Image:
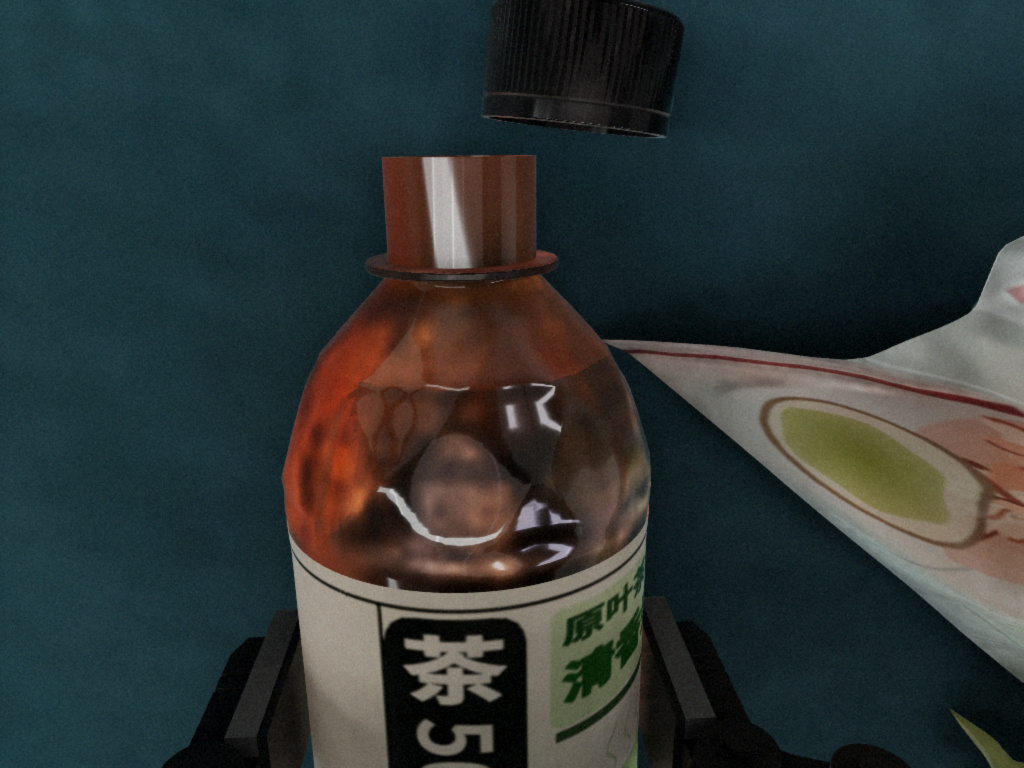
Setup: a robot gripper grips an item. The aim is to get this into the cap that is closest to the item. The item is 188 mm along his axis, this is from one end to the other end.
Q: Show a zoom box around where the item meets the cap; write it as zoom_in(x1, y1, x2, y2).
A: zoom_in(250, 60, 870, 680)
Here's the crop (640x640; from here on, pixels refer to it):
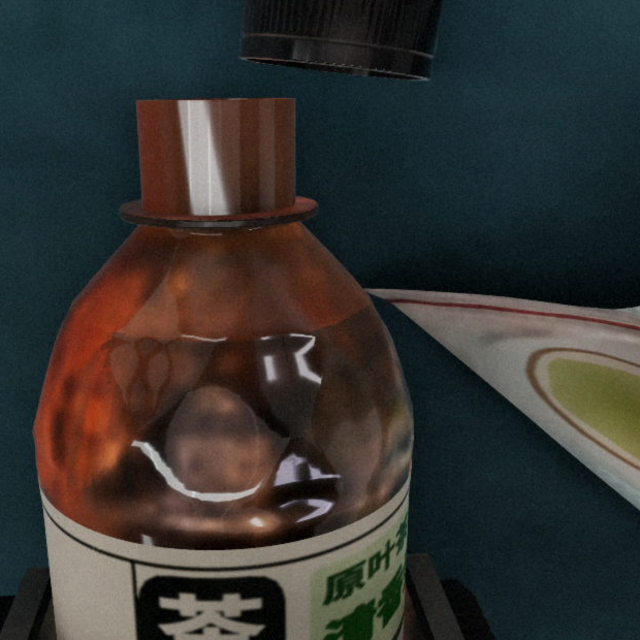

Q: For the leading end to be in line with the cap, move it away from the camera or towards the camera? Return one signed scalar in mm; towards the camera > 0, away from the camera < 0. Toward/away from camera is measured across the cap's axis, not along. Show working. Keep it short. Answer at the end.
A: Leading end at (216, 99), cap at (334, 69)
Gap along the axis ≈ 6.4 mm
Pushed straight in, it lands at (219, 56)
Its miss has a component of 0.1 px away from the camera
Scale that way ≈ 0.22 px/mm
Offset = 0.1 / 0.22 = 0.5 mm
Answer: 0.5

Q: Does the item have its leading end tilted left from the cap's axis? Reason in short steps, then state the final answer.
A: Leading end at (216, 99)
50 mm back along its center line: (225, 394)
If it were straight, that would be at (190, 393)
The difference has a component of 34.6 px right
At about 5.68 px/mm, that's 34.6 / 5.68 = 6.1 mm
Its back end leans asin(6.1 / 50) = 7° that way, so its leading end points left
Answer: yes
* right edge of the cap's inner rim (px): (421, 79)
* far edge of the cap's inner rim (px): (328, 71)
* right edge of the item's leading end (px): (295, 98)
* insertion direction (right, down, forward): [0.11, -0.95, -0.29]
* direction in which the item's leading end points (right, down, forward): [-0.01, -0.95, -0.30]
